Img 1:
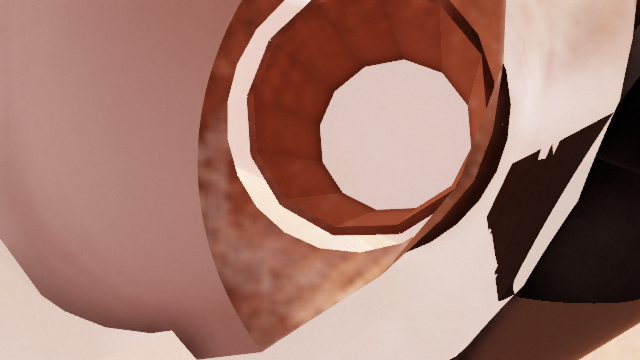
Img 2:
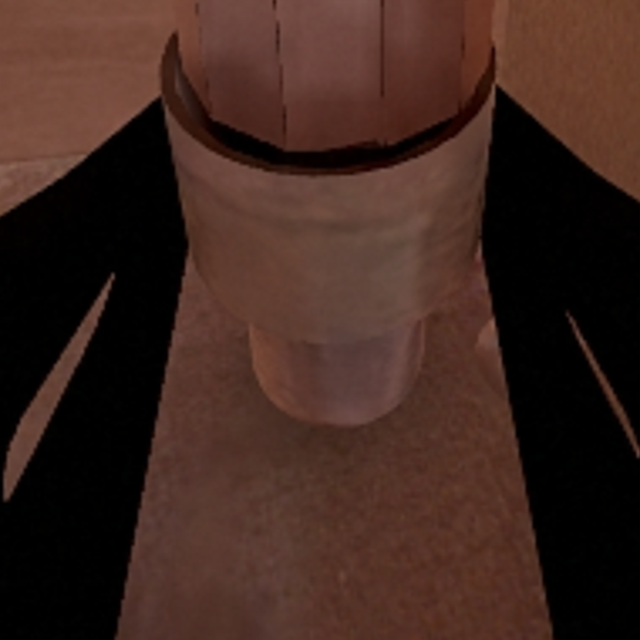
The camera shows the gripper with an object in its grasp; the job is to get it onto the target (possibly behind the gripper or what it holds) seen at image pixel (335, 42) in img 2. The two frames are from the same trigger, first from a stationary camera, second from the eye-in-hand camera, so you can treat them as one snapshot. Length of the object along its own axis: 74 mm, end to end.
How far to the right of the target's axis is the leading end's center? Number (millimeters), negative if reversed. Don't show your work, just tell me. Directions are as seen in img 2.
-1.0
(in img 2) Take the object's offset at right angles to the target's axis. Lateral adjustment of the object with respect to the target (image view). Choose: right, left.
Right
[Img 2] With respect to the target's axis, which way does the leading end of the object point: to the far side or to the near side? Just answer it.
Near side
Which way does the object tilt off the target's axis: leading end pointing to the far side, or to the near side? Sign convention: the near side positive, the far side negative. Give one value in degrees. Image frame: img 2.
+2
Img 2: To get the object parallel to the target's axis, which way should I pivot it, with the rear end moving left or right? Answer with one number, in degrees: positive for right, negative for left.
+1
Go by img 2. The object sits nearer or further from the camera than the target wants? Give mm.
Further, 1.8 mm.
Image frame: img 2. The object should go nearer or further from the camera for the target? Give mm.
Nearer, 1.8 mm.
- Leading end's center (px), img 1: [341, 114]
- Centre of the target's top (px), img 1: [355, 108]
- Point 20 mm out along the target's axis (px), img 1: [304, 70]
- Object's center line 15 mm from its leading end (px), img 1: [297, 95]
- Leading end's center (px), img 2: [328, 46]
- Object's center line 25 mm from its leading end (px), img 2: [332, 175]
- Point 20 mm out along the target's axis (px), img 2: [339, 154]
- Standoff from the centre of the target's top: 2.0 mm
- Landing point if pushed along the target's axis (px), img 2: [327, 34]
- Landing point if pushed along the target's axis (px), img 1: [345, 117]
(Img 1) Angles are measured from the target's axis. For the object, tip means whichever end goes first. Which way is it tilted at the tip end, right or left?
right
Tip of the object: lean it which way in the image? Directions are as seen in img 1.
Left
